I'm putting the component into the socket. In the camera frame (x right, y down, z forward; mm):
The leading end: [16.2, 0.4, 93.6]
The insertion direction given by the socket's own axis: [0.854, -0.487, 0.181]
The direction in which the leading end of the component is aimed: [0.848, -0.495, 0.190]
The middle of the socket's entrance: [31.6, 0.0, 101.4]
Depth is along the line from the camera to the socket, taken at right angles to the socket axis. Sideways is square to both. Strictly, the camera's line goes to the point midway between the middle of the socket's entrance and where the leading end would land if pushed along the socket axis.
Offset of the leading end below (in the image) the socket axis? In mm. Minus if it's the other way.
-6.5
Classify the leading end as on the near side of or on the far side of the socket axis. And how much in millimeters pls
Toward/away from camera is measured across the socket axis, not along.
Near side, 6.1 mm
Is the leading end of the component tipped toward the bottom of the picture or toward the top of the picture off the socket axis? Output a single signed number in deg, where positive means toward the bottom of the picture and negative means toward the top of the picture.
-1
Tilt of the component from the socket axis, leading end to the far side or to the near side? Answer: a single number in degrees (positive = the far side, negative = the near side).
0
